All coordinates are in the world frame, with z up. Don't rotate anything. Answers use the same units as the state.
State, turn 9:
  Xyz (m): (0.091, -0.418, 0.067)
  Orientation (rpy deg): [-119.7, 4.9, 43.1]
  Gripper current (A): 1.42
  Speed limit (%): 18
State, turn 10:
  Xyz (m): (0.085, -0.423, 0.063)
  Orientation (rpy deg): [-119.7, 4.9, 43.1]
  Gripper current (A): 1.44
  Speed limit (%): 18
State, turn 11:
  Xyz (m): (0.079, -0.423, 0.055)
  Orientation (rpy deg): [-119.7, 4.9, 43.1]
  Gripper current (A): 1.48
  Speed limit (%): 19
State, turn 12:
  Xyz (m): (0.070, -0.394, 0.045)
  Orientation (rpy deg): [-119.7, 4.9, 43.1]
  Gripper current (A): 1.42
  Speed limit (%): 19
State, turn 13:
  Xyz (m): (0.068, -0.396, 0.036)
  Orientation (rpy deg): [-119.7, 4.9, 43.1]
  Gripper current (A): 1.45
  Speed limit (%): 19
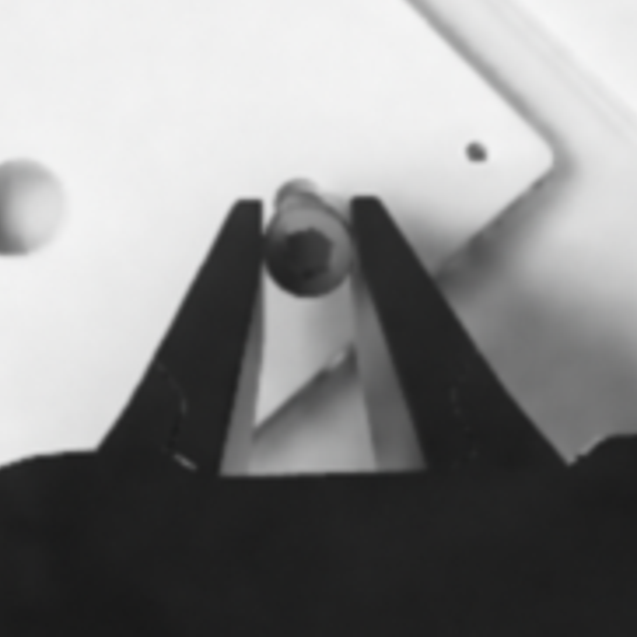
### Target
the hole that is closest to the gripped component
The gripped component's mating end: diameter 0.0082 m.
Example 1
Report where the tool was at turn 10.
(0.085, -0.423, 0.063)

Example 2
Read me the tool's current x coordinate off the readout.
0.068 m
